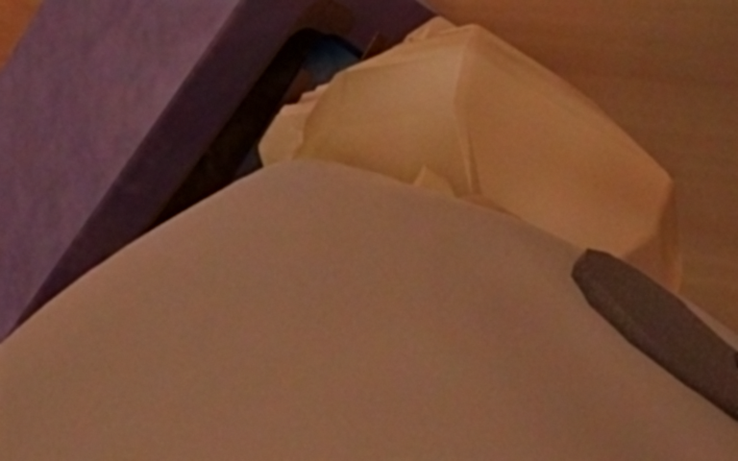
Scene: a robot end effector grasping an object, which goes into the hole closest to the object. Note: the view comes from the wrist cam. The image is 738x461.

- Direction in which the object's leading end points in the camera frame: [-0.79, -0.59, 0.18]
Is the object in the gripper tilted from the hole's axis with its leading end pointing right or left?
Left
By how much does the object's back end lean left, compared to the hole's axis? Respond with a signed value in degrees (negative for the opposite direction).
-8
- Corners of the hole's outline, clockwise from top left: (299, 23), (340, 39), (159, 278), (104, 289)
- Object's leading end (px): (244, 170)
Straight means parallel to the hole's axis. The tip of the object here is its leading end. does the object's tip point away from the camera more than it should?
no
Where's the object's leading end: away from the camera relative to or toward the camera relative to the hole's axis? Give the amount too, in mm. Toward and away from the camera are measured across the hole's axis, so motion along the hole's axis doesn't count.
Toward, 7.7 mm
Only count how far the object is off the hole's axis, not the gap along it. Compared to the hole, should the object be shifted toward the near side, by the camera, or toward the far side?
Toward the far side, 7.7 mm.
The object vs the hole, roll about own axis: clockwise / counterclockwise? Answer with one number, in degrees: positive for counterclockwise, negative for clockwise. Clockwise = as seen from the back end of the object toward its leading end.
-1
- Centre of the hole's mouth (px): (221, 166)
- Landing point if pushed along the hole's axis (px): (222, 147)
